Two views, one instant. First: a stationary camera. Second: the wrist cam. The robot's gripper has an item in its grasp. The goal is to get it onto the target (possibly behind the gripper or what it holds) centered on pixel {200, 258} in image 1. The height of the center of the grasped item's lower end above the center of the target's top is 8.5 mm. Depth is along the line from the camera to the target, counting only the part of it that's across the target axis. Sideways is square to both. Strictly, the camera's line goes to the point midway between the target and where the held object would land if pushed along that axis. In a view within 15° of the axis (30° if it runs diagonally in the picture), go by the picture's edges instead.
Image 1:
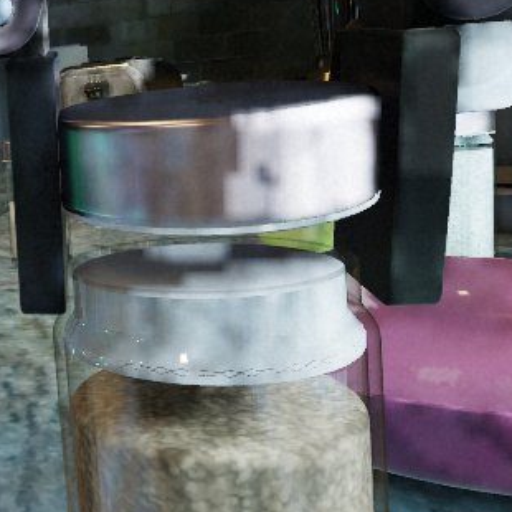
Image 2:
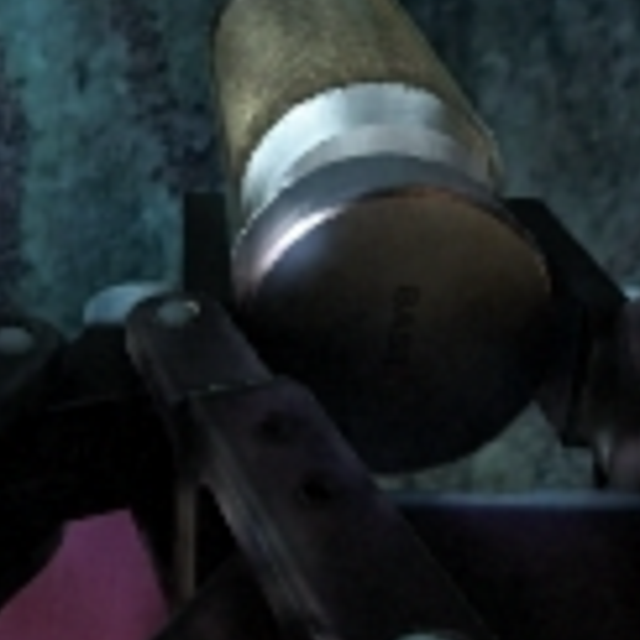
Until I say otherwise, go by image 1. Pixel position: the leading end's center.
(207, 195)
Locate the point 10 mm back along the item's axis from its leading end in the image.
(204, 128)
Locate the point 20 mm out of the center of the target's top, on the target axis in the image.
(193, 119)
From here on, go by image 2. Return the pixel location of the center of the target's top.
(381, 234)
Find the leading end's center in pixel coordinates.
(374, 293)
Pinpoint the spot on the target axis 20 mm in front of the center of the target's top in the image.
(411, 312)
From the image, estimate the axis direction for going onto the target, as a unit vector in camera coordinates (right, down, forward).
[-0.05, -0.40, 0.91]
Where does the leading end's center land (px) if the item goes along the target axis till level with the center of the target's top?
(363, 261)
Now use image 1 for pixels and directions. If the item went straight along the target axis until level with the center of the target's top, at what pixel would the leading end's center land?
(210, 251)
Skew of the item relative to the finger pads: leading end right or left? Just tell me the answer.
right
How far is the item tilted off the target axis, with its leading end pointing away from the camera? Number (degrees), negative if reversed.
+7
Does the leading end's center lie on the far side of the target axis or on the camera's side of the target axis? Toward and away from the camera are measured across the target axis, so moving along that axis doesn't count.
far side
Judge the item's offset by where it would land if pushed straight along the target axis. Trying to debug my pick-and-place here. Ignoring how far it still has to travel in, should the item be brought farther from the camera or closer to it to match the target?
Closer
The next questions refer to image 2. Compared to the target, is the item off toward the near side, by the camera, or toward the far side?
Toward the far side, 3.7 mm.
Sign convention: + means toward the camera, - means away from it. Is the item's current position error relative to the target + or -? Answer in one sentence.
The error is -.
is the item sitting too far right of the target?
no
